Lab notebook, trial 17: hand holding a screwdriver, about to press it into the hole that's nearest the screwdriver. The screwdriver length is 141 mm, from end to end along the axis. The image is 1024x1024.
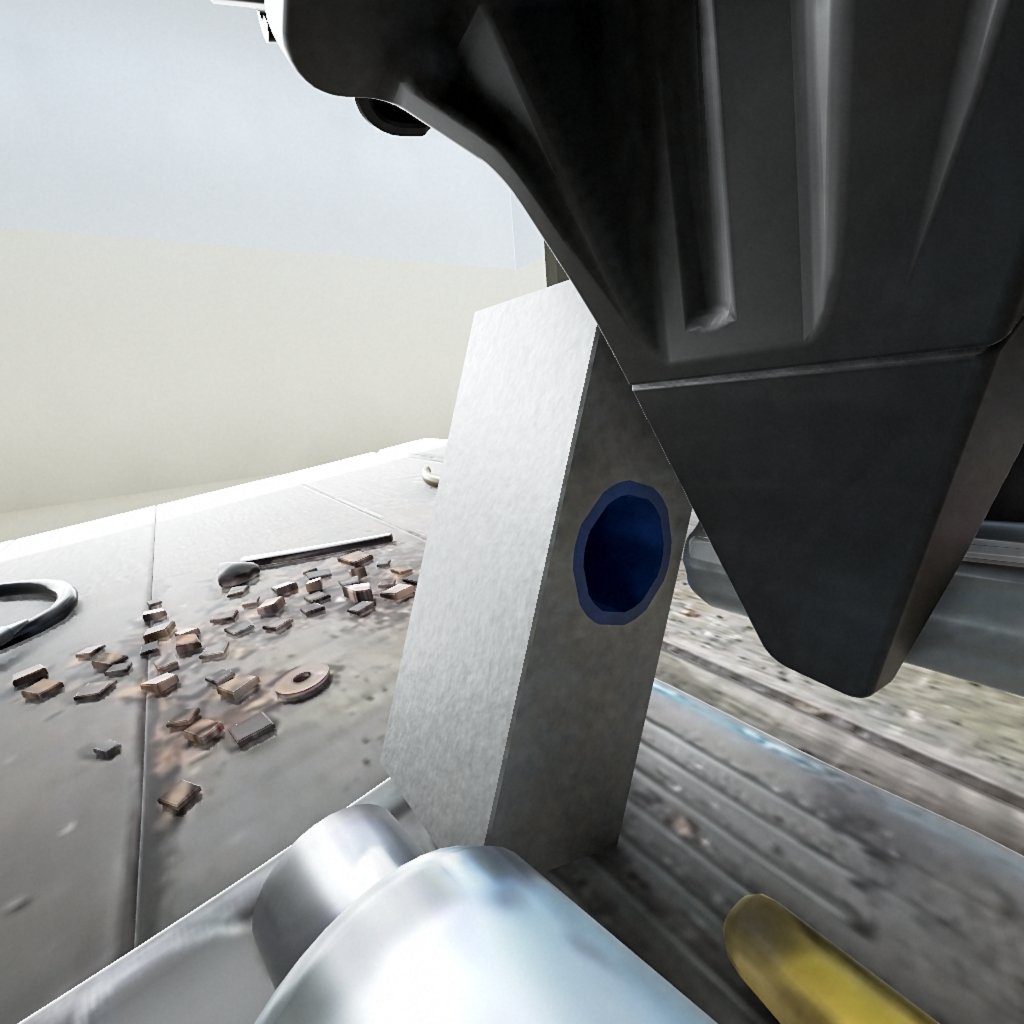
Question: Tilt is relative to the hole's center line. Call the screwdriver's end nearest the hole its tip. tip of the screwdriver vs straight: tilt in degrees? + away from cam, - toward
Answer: +12°
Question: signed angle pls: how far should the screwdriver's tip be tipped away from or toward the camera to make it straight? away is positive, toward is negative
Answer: -12°
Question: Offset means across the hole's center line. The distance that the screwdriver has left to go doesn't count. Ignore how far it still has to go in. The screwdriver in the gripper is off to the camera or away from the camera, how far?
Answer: Away from the camera, 3 mm.
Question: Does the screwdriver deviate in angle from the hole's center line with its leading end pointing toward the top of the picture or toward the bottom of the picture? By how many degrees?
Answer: 1° down
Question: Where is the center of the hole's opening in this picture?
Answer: [626, 554]
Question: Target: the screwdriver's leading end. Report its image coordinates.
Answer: [708, 552]
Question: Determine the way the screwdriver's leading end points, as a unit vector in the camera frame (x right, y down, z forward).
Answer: [-0.41, -0.08, 0.91]
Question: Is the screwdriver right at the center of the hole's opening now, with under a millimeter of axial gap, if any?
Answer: No
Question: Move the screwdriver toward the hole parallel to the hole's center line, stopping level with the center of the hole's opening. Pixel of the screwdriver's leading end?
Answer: [642, 537]
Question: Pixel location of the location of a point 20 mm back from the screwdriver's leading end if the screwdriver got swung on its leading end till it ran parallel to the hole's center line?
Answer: [859, 587]
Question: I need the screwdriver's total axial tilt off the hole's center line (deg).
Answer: 12
